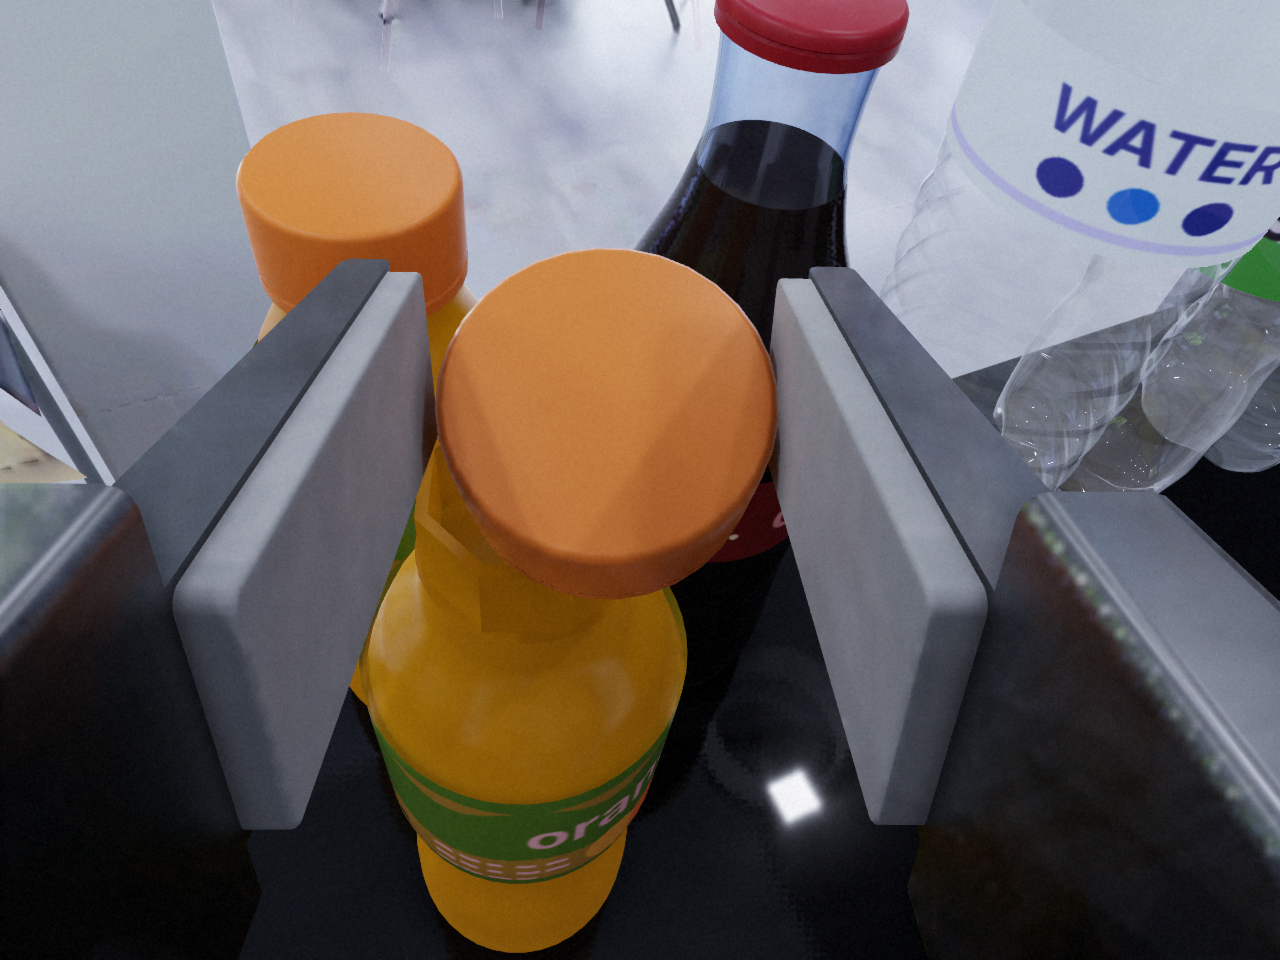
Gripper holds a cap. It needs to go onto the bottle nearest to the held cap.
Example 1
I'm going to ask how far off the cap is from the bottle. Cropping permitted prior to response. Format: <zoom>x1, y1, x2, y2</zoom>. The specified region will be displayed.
<zoom>230, 50, 960, 780</zoom>
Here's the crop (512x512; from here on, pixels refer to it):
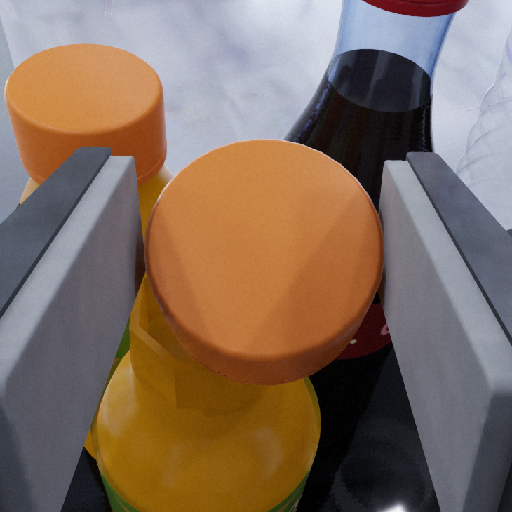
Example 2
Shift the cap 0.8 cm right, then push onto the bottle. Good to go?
No. That move goes the wrong way. Swing the cap's rear end 3° right and 21° farther from the camera, pivoting on its leading end. Move the cap 0.8 cm left. Then slide it straight on.
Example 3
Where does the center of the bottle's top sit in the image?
(210, 303)
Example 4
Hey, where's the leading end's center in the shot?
(264, 284)
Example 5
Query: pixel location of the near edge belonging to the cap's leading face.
(260, 386)
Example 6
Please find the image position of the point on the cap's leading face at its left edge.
(161, 278)
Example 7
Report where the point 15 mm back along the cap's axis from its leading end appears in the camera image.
(265, 248)
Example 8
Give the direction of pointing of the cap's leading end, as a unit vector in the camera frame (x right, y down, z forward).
[-0.04, 0.29, 0.96]
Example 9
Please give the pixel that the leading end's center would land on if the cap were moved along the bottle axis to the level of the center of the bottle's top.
(262, 305)
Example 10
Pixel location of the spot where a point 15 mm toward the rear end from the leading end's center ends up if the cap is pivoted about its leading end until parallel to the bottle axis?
(273, 216)
